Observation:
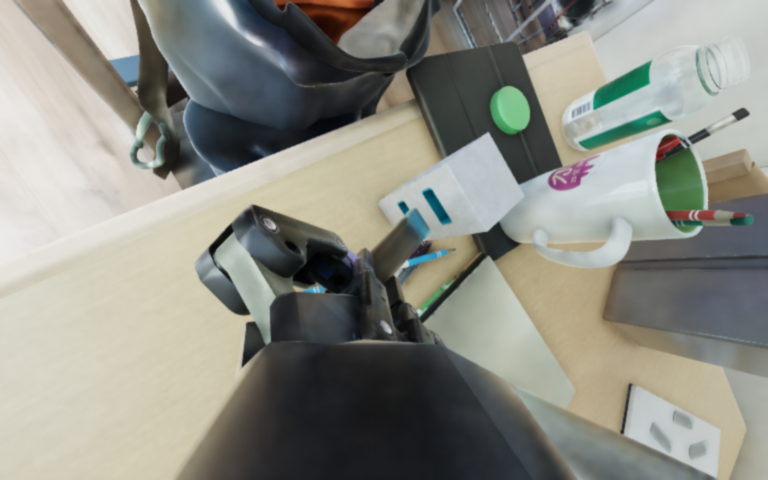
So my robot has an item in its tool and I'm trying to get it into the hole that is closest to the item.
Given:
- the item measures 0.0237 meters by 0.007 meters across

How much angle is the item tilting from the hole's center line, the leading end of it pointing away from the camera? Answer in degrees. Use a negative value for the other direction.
0
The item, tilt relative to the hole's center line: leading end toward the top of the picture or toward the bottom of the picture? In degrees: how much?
up, 8°
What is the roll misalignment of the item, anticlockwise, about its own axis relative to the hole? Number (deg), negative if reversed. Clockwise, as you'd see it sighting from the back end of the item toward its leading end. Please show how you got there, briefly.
Across its leading end, its midline runs from [413, 207] to [429, 231]
Matched to the hole, that would run from [411, 207] to [431, 230]
So it's rolled about 11° clockwise
So: -11
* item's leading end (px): [421, 219]
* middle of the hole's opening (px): [436, 206]
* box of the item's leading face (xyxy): [410, 206, 432, 231]
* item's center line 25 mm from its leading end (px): [401, 241]
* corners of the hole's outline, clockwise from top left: [422, 192], [431, 188], [451, 221], [441, 223]
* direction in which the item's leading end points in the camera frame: [0.64, -0.68, 0.37]
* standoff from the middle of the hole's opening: 16.9 mm
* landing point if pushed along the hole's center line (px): [436, 207]
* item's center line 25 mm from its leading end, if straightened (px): [398, 238]
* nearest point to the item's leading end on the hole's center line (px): [421, 218]
